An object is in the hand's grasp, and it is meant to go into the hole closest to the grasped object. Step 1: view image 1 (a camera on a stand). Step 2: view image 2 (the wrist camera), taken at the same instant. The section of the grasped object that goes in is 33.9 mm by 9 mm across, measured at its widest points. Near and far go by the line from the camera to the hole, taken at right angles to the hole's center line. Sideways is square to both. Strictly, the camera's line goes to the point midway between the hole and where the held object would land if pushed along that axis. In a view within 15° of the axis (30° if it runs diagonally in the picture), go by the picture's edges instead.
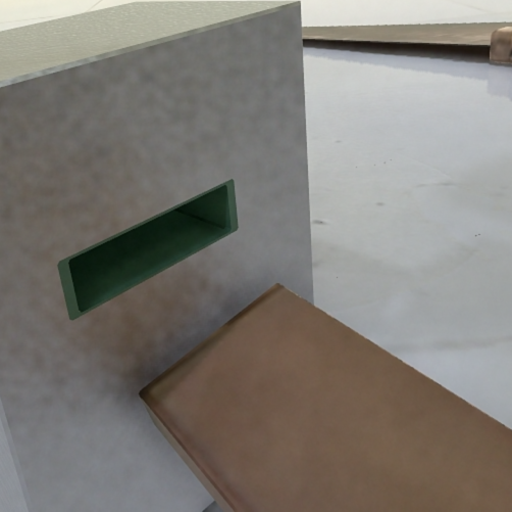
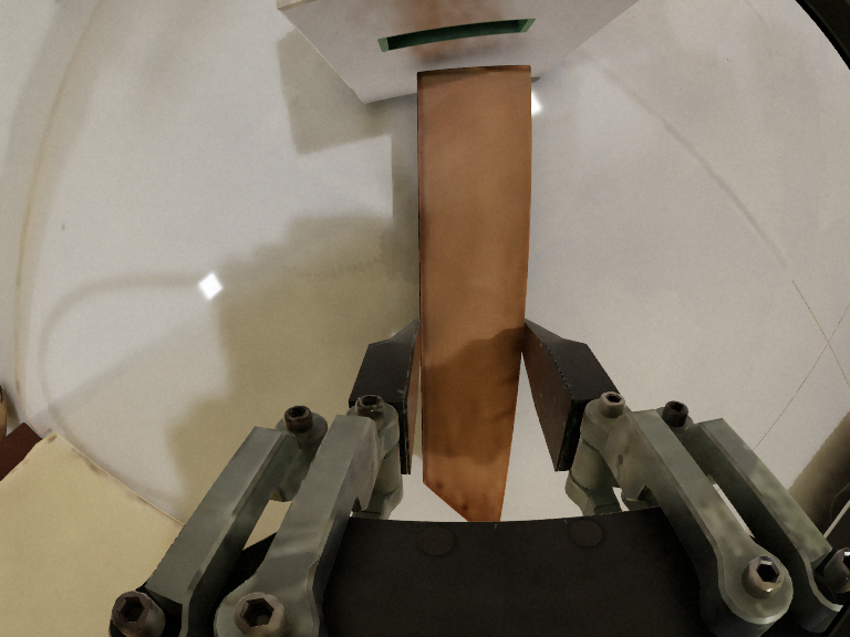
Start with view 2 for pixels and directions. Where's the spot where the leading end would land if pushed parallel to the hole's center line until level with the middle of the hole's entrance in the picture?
[471, 55]

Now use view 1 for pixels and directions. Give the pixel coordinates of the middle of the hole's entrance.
[158, 244]

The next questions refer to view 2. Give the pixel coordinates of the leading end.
[474, 68]

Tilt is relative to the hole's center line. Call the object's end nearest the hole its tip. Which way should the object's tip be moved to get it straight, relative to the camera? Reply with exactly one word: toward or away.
toward

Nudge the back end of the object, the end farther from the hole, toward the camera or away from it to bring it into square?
Away from it

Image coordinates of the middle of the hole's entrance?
[456, 32]

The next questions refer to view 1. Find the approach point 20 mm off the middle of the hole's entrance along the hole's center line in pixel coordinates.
[243, 282]

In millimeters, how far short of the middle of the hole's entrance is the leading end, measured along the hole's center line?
4 mm

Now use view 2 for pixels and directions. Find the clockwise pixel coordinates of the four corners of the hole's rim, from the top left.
[385, 38], [528, 19], [520, 32], [389, 50]

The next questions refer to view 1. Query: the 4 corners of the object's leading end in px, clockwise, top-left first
[133, 386], [277, 280], [288, 314], [151, 420]

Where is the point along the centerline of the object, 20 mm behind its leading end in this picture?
[286, 409]

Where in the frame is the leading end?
[216, 348]

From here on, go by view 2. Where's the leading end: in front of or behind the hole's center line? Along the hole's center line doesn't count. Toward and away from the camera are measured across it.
Behind

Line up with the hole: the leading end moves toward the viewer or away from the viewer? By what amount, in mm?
24 mm toward

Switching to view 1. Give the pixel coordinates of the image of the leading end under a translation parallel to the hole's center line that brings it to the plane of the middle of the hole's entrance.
[200, 339]

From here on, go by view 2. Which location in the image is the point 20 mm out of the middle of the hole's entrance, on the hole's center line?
[472, 105]

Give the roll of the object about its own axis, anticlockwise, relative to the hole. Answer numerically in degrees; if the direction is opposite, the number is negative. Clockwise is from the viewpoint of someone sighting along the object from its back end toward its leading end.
14

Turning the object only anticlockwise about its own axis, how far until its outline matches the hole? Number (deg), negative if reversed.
-14

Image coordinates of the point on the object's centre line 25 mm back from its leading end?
[475, 146]

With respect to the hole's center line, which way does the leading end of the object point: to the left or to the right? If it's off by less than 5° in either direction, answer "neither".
Right

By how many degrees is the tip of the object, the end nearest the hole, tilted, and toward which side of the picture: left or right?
10° to the right

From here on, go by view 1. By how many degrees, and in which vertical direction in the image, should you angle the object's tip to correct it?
7° down

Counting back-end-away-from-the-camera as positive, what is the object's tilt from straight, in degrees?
-7 degrees

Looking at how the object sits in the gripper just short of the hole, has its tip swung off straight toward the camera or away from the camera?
Its tip has swung 7° away from the camera.
